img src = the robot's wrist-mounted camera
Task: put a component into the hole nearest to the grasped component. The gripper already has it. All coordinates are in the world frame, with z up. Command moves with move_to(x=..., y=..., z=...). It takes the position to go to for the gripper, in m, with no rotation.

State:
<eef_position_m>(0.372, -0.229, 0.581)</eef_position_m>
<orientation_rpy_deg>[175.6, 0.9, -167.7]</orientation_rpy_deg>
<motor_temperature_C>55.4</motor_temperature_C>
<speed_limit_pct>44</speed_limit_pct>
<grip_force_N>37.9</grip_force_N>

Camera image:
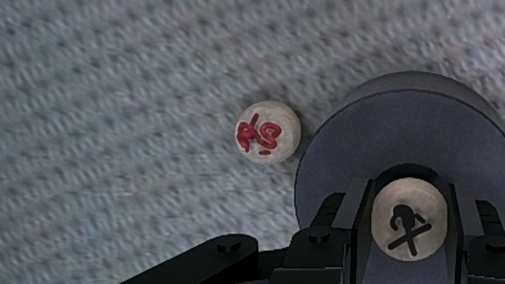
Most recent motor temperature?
55.4 C
